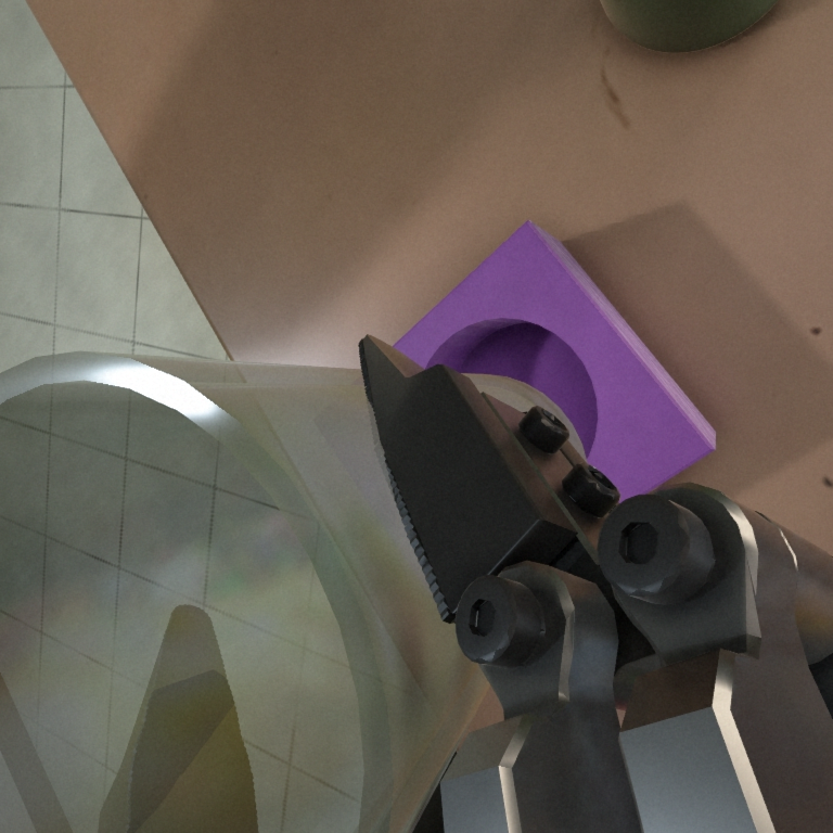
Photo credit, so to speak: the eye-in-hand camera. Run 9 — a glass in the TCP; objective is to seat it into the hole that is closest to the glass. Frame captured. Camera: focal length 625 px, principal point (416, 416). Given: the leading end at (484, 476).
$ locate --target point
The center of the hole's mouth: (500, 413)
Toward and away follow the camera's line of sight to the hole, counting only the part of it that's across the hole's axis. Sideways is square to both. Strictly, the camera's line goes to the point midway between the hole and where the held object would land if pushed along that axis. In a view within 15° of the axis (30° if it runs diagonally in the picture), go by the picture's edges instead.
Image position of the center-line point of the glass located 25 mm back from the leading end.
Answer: (455, 492)

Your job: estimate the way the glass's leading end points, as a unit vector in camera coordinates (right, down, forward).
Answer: [0.41, -0.08, 0.91]

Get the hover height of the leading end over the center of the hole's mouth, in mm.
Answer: 33.7

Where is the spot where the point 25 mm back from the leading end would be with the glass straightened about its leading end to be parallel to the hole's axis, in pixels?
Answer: (453, 493)

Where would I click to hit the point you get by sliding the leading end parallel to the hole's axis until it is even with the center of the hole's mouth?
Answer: (516, 459)

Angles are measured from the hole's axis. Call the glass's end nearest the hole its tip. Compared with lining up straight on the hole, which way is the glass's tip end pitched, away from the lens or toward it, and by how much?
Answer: Away from the lens, 2°

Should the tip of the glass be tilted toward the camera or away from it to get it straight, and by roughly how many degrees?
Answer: Toward the camera, 2°

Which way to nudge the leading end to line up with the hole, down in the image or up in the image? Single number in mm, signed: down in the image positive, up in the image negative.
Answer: -17.0

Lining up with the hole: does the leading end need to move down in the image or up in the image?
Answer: Up
